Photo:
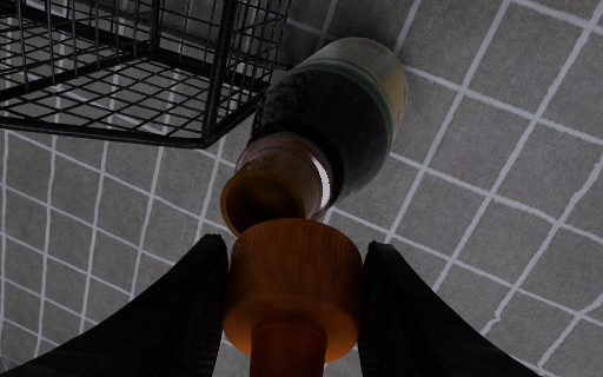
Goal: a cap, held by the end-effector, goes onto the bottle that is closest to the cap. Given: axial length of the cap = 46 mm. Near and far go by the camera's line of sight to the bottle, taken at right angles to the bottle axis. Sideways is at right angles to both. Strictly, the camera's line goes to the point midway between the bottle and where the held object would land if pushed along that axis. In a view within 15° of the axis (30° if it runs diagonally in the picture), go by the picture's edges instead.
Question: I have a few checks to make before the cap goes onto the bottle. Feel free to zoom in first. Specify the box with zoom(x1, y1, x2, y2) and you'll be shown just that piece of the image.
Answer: zoom(110, 17, 470, 377)
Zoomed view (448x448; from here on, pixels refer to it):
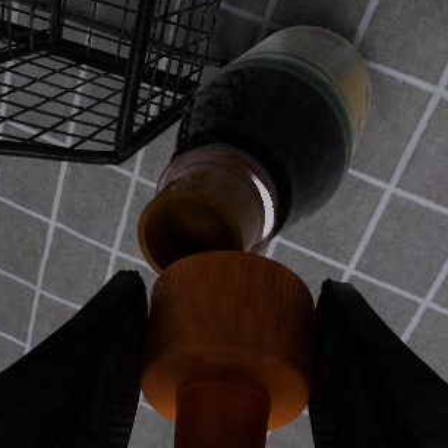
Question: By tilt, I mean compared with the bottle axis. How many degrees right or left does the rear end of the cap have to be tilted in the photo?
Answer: 18.3° left.
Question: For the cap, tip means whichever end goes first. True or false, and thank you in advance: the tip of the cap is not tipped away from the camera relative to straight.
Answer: True
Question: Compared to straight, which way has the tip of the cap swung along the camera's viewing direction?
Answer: Toward the camera
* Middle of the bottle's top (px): [189, 242]
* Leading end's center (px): [232, 305]
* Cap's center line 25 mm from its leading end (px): [220, 424]
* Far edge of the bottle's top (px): [165, 281]
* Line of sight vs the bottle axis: 33.9°
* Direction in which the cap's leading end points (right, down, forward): [0.07, -0.68, 0.73]
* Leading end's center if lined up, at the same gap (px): [160, 279]
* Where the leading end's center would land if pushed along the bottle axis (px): [253, 264]
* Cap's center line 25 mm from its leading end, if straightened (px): [188, 389]
